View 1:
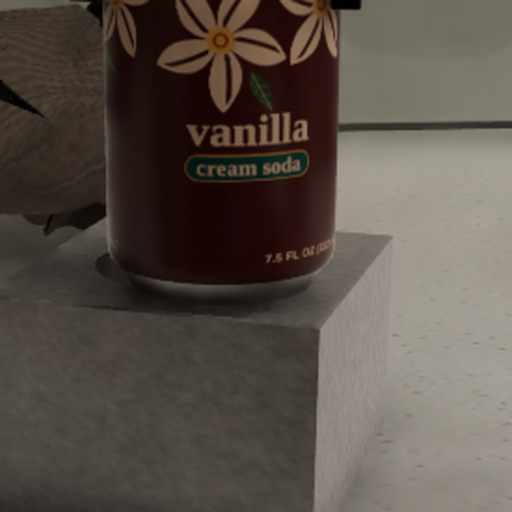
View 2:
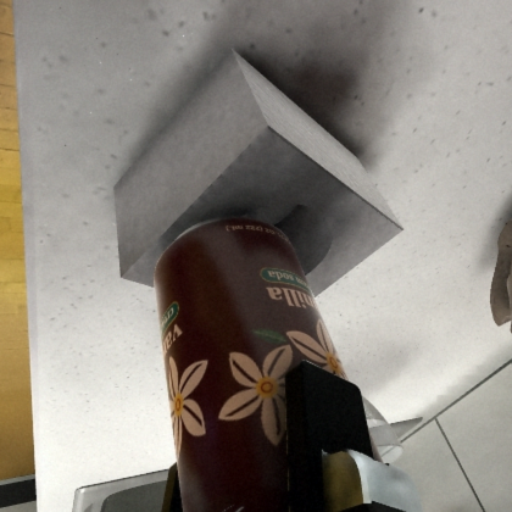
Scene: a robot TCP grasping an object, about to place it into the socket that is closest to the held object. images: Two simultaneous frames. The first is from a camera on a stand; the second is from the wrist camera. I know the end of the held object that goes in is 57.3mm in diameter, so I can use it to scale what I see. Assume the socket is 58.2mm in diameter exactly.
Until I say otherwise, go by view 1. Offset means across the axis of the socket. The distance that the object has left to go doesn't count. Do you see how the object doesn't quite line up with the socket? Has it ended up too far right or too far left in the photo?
It's ended up too far right.
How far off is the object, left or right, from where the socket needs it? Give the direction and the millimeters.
5 mm right
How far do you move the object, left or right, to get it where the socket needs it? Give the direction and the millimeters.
5 mm left
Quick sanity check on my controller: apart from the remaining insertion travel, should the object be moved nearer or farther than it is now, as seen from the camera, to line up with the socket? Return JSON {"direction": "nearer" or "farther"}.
{"direction": "farther"}
